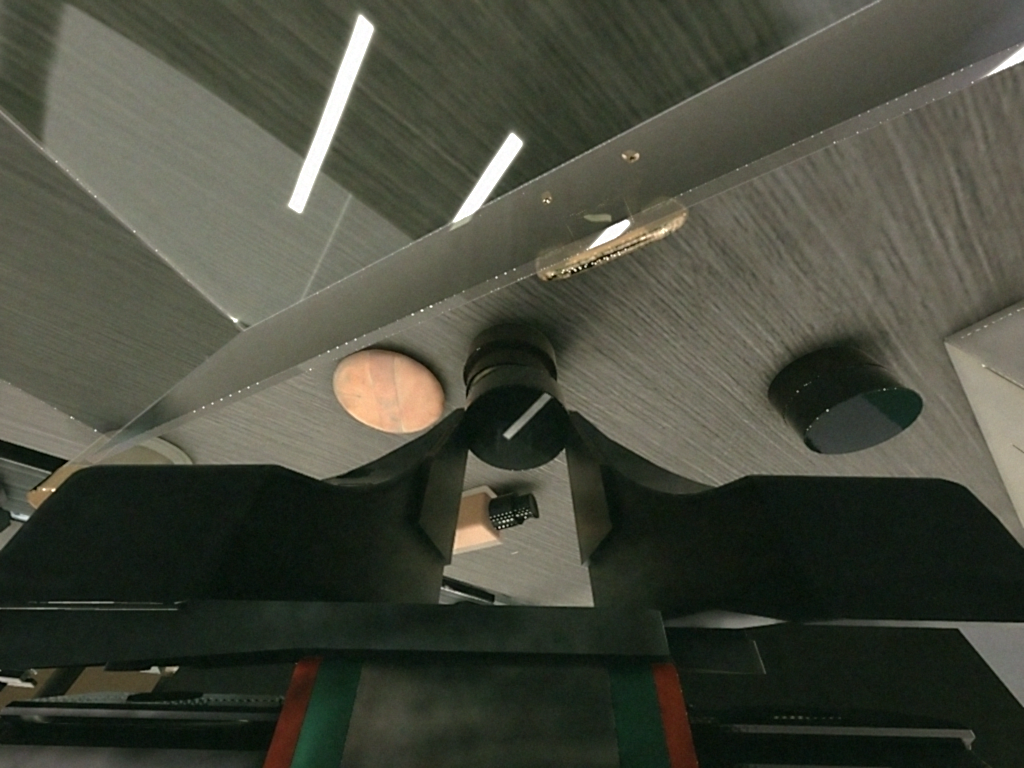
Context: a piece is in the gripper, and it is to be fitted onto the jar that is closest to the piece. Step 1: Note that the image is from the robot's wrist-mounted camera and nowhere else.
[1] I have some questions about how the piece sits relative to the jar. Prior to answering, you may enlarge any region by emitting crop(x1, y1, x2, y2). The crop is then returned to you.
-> crop(420, 290, 610, 480)
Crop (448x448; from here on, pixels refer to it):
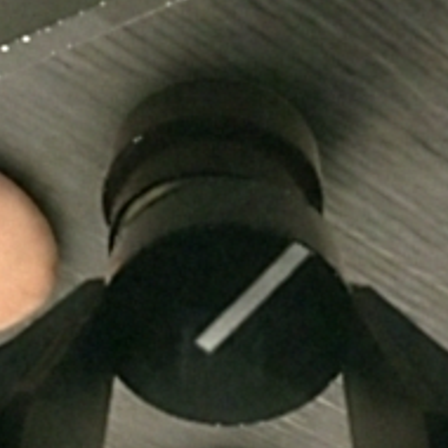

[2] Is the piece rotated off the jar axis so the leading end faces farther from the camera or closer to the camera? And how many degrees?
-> 9° farther

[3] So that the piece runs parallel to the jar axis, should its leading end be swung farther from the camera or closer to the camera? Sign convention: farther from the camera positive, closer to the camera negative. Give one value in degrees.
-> -9

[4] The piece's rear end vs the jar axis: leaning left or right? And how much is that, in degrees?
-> 0°

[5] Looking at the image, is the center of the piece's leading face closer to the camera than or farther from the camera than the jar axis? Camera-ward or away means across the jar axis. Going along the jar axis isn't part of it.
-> farther

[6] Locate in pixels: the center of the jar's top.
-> (210, 254)

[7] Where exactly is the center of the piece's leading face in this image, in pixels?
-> (227, 281)

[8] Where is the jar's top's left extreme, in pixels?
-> (106, 250)

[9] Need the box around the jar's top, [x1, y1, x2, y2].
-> [107, 171, 314, 324]

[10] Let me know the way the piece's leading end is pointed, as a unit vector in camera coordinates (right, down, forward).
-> [0.02, -0.52, 0.86]

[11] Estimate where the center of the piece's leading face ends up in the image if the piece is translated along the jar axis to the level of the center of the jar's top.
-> (227, 265)

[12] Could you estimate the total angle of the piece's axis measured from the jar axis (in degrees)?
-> 9
